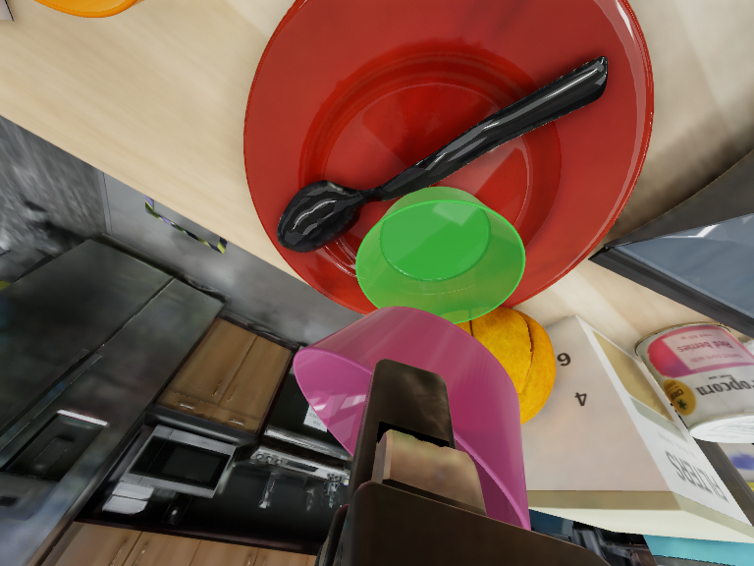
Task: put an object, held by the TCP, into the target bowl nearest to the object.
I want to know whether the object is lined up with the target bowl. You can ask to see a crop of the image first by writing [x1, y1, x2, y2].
[230, 120, 650, 540]
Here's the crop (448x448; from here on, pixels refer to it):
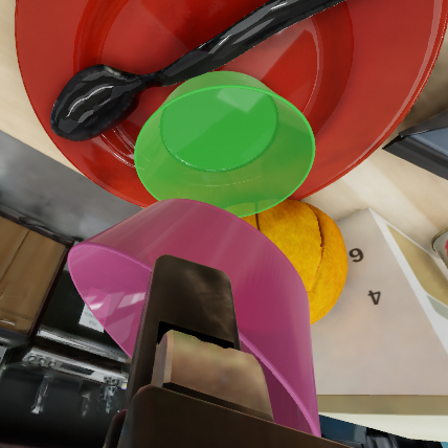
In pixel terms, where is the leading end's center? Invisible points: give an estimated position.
[211, 267]
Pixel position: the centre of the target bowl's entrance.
[218, 166]
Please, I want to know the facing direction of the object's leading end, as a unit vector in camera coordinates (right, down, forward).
[0.57, -0.51, 0.64]
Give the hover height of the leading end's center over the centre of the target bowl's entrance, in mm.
66.8 mm
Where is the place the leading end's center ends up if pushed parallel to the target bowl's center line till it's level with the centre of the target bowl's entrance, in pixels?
[209, 180]
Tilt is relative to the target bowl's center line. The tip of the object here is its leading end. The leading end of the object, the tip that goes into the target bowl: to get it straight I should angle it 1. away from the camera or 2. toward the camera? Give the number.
2
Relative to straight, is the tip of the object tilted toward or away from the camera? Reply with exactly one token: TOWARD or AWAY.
AWAY
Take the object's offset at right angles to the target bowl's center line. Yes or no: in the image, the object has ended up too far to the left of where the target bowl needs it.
Yes
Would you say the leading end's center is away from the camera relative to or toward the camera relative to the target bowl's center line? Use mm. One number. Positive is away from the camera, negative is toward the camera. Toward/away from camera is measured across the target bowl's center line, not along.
13.7
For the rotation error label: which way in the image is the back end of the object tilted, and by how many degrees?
Left, 26°
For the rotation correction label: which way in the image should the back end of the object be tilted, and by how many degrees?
Right, 26°
